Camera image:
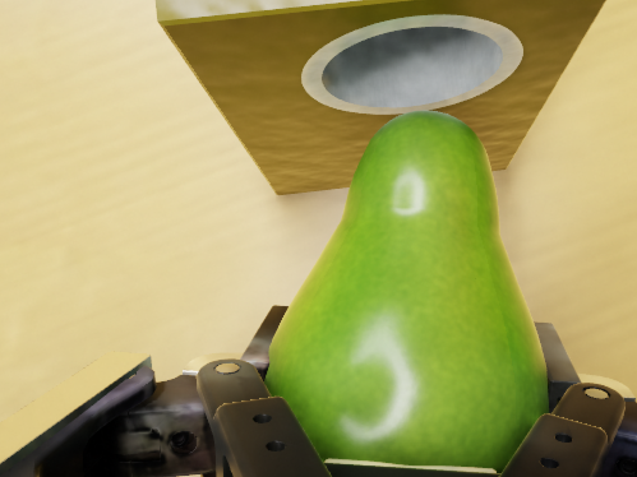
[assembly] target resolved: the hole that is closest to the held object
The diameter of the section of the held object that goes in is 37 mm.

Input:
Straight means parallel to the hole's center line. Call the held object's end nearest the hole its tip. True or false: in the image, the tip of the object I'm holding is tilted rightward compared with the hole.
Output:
True
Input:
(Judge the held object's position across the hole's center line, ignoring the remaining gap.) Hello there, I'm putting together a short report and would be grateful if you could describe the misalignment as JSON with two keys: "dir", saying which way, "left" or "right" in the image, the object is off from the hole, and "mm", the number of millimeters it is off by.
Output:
{"dir": "right", "mm": 2.8}
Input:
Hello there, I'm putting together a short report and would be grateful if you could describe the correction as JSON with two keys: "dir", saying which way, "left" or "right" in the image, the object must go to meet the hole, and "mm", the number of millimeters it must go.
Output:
{"dir": "left", "mm": 2.8}
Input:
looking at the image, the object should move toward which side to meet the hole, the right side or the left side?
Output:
the left side
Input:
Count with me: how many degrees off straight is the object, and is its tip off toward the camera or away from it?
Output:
2.3 degrees, toward the camera.
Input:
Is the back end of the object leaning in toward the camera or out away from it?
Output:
away
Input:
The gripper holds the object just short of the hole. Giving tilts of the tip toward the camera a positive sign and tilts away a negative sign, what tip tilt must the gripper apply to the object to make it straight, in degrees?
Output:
-2.3°
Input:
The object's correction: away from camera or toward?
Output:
Toward the camera.
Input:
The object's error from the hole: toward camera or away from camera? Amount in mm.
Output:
Away from camera, 16.2 mm.
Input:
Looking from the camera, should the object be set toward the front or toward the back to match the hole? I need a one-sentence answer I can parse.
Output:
It should be set toward the front.
